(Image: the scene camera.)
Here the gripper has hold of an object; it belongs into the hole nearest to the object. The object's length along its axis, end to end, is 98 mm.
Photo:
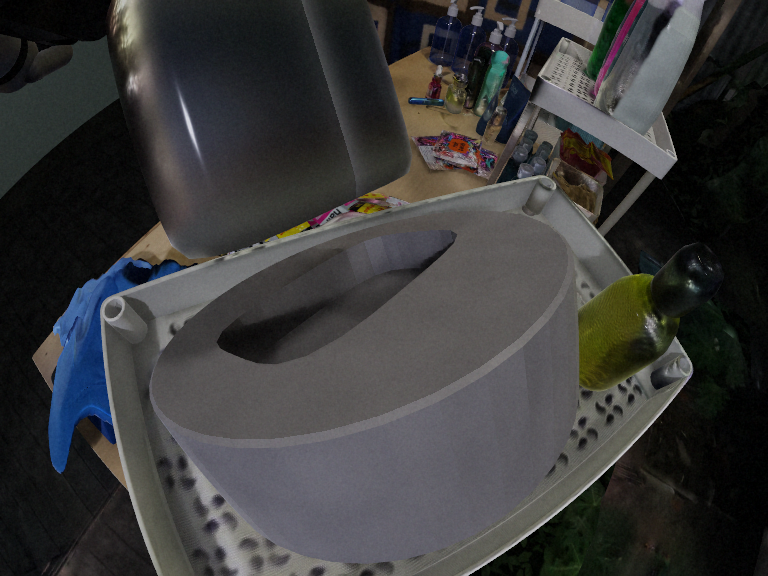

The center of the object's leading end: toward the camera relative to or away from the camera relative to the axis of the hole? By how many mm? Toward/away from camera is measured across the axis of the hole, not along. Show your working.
Leading end at (304, 210), hole at (344, 280)
Gap along the axis ≈ 18.2 mm
Pushed straight in, it lands at (329, 278)
Its miss has a component of 6.7 px away from the camera
Scale that way ≈ 1.24 px/mm
Offset = 6.7 / 1.24 = 5.4 mm
=> Away, 5.4 mm
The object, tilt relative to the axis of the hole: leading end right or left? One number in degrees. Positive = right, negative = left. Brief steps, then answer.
Leading end at (304, 210)
50 mm back along its center line: (244, 22)
If it were straight, that would be at (243, 23)
The difference has a component of 2.3 px right
At about 4.21 px/mm, that's 2.3 / 4.21 = 0.5 mm
Its rear end leans asin(0.5 / 50) = 1° that way, so its leading end points left
=> -1
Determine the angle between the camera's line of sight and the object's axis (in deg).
84 deg
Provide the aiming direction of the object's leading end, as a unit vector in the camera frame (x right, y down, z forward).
[0.28, 0.89, 0.37]
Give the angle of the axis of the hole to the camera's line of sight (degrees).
72 deg
